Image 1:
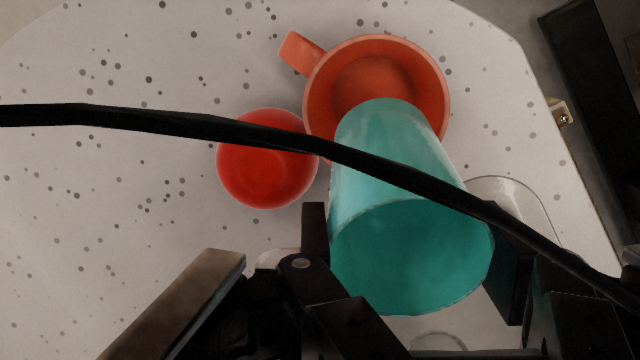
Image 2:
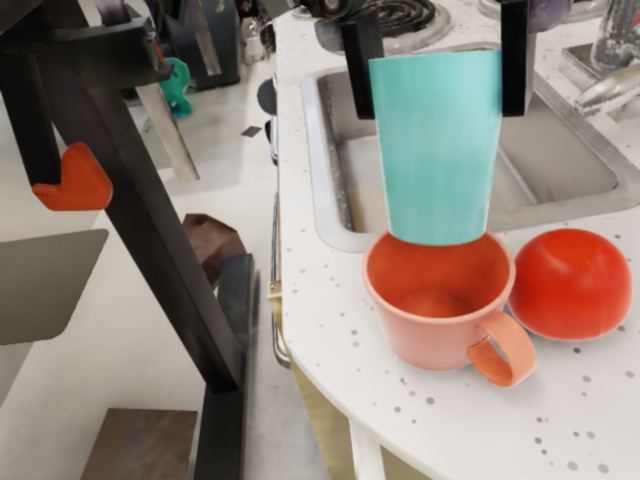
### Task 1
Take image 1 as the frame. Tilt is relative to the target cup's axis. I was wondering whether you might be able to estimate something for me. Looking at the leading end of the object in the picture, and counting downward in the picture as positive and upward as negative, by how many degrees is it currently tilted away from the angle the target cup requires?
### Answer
-22.4°
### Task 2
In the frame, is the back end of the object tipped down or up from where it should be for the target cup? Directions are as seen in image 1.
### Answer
down
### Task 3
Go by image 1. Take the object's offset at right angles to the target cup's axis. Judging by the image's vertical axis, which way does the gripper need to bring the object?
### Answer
Up
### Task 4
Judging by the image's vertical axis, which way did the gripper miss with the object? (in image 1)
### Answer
Down
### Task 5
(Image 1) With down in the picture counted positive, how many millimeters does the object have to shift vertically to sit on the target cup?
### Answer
-10.2 mm
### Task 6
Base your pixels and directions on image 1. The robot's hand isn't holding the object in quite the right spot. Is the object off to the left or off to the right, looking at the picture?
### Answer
It's off to the right.
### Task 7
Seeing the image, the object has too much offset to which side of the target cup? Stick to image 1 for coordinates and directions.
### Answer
The right
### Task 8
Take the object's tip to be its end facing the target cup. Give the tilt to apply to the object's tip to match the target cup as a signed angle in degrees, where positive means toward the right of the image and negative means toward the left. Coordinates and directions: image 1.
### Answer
+5.3°
